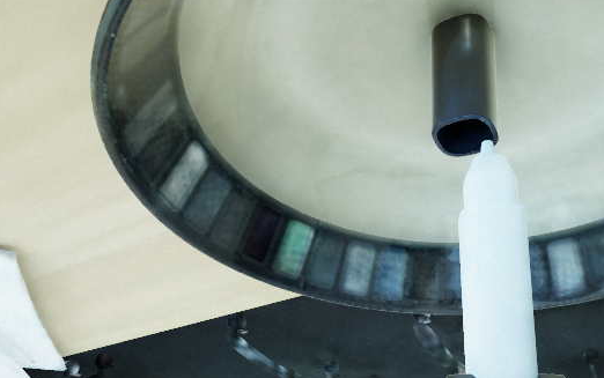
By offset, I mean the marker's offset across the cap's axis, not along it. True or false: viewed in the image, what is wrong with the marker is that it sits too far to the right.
True
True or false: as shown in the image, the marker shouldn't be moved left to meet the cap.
False
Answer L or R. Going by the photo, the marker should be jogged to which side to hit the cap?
L
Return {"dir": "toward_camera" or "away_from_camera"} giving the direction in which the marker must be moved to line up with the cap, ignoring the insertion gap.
{"dir": "toward_camera"}
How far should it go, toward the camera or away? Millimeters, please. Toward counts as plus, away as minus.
+2.6 mm
